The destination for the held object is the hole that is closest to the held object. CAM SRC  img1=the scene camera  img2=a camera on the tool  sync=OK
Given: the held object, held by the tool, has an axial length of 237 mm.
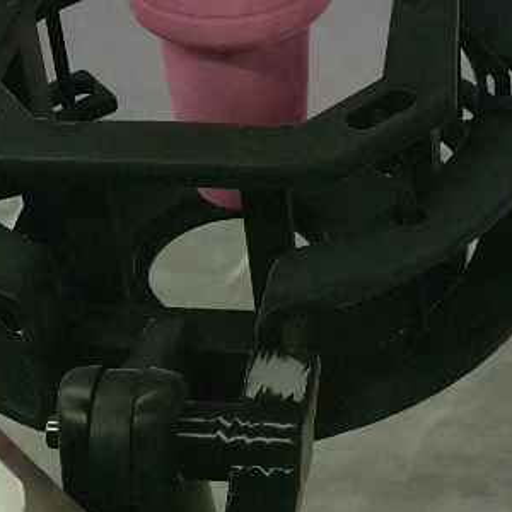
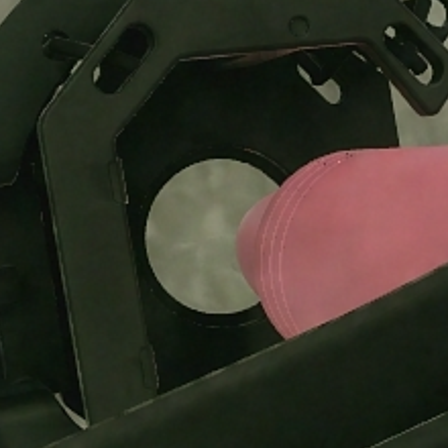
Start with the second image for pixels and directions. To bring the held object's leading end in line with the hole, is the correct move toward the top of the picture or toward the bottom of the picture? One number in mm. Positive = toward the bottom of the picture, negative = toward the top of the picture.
-0.4
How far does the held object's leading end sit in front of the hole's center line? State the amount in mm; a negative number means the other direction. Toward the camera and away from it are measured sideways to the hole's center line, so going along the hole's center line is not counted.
-7.3
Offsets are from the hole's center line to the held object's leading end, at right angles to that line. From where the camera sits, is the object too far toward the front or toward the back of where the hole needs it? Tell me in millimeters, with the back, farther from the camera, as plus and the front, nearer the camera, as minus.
+7.3 mm
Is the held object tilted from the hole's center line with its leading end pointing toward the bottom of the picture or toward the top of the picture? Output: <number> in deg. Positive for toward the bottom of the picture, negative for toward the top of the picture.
-1
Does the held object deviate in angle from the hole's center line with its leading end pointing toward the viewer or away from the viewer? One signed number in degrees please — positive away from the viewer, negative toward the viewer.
-1
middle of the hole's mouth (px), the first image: (228, 250)
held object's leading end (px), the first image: (246, 182)
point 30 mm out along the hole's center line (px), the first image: (210, 97)
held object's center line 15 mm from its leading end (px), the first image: (240, 105)
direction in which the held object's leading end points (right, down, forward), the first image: [0.08, 0.74, 0.66]
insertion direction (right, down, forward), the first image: [0.11, 0.73, 0.67]
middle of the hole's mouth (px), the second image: (225, 236)
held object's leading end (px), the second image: (278, 245)
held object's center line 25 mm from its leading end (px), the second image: (329, 254)
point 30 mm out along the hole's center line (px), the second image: (275, 242)
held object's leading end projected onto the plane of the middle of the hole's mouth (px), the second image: (264, 243)
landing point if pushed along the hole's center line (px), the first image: (250, 224)
